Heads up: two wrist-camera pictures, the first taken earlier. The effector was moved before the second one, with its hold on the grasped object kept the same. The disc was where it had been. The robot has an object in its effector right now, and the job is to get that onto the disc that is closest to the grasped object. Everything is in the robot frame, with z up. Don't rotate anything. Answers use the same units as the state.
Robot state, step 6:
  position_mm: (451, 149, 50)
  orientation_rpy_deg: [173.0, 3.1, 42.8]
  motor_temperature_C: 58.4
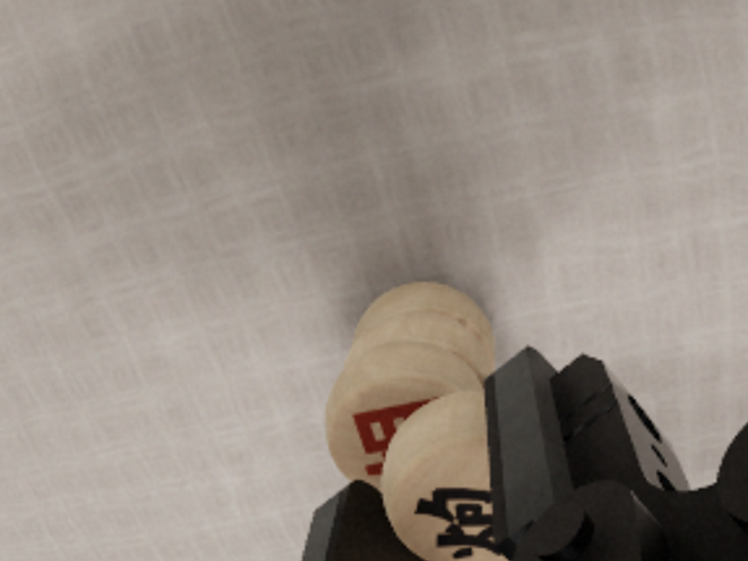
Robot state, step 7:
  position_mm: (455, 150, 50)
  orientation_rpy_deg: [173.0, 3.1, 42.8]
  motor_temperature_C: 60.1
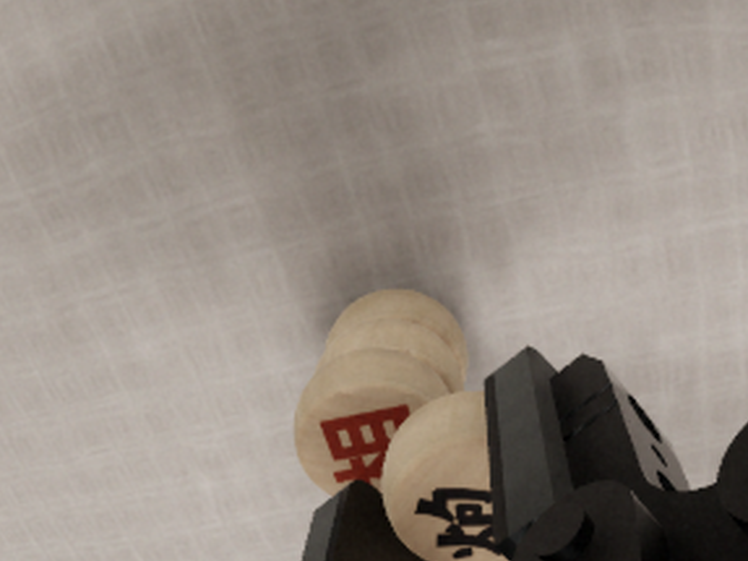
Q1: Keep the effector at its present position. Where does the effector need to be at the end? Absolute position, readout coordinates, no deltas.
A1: (455, 150, 50)
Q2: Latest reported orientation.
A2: [173.0, 3.1, 42.8]
